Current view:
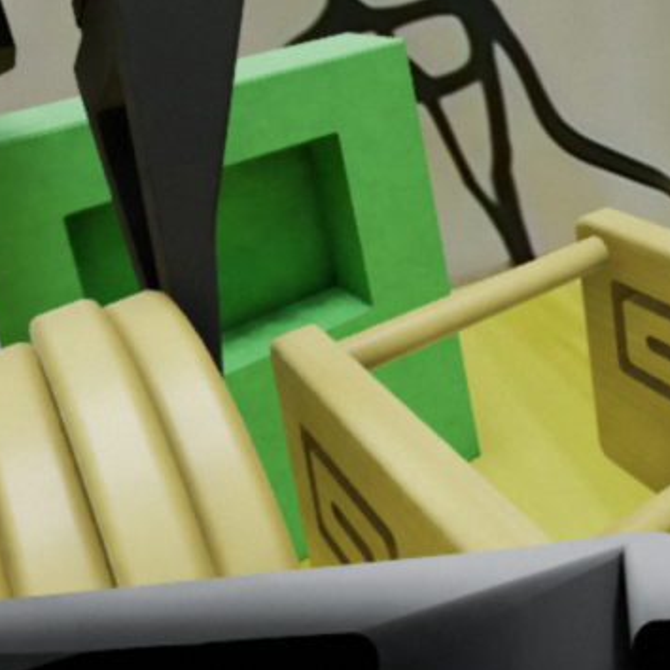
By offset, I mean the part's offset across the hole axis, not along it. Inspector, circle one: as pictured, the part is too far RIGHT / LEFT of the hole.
Right

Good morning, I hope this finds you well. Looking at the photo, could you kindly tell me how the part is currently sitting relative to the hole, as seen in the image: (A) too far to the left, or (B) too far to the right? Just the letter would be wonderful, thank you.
B

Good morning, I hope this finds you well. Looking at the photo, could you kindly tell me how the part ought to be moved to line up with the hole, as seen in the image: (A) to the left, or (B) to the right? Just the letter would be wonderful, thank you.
A

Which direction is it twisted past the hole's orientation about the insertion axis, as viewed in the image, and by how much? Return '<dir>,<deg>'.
clockwise,2

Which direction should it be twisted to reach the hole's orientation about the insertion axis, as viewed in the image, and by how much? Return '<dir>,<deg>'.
counterclockwise,2

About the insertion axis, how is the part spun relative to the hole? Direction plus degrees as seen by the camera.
CW 2°
